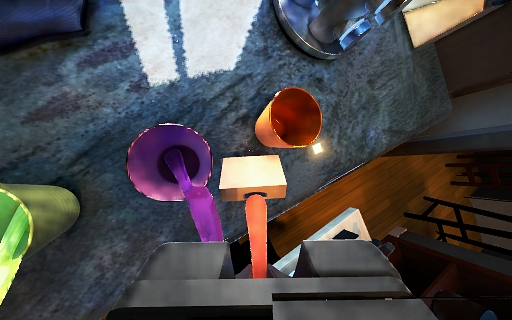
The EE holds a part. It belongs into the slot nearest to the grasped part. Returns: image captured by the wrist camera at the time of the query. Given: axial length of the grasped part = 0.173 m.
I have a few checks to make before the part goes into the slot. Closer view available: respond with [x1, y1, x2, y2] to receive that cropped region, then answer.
[210, 160, 310, 260]
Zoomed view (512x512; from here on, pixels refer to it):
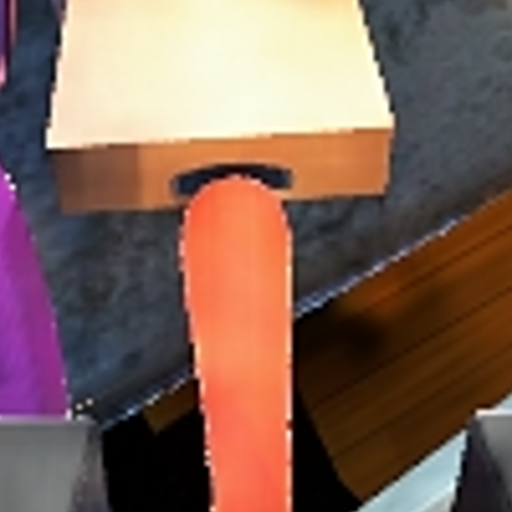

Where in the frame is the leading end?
(233, 182)

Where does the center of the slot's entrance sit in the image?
(232, 178)

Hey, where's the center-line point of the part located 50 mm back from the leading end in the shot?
(250, 416)

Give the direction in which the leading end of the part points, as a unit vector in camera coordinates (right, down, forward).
[-0.06, -0.69, 0.72]

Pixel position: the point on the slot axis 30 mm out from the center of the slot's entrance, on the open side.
(241, 294)

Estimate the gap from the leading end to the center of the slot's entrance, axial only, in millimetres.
1 mm

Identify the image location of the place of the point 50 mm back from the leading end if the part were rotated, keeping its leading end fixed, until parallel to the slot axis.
(251, 398)

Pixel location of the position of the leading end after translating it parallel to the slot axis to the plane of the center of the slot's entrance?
(233, 178)

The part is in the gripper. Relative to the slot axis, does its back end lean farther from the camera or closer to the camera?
farther

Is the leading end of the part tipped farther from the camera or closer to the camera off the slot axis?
closer

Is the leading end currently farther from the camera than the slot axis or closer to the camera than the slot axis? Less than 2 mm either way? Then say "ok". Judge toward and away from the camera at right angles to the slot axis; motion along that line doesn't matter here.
ok
